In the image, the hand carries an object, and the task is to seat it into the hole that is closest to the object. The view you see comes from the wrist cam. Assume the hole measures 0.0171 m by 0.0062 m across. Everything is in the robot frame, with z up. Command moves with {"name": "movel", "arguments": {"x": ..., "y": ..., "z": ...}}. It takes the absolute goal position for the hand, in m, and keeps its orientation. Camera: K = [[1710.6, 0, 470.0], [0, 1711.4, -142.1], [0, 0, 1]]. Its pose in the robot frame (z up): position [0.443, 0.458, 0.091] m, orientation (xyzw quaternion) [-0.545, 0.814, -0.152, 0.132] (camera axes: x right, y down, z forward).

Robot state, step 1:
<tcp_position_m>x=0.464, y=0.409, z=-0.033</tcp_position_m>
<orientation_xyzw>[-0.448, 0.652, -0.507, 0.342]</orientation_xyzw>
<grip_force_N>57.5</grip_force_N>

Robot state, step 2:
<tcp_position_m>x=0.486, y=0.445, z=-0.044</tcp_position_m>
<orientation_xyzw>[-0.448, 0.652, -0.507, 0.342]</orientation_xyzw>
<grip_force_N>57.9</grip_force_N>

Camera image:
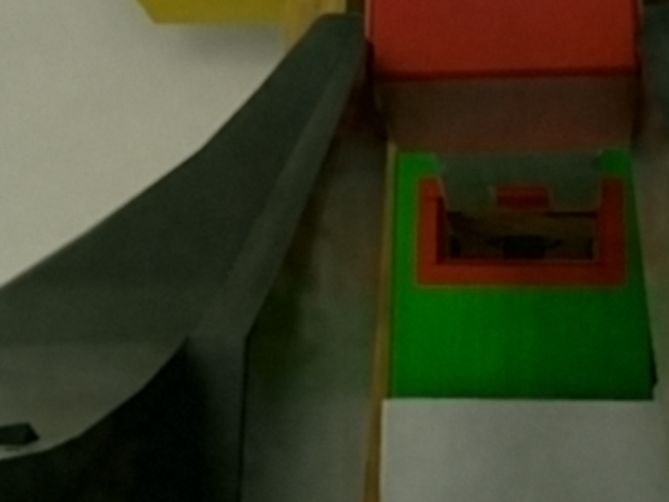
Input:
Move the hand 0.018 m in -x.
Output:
{"name": "movel", "arguments": {"x": 0.468, "y": 0.445, "z": -0.044}}
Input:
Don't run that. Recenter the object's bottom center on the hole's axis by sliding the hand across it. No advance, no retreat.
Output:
{"name": "movel", "arguments": {"x": 0.484, "y": 0.446, "z": -0.044}}
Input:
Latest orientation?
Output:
[-0.448, 0.652, -0.507, 0.342]
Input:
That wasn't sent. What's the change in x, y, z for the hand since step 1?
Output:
x=0.022, y=0.036, z=-0.011
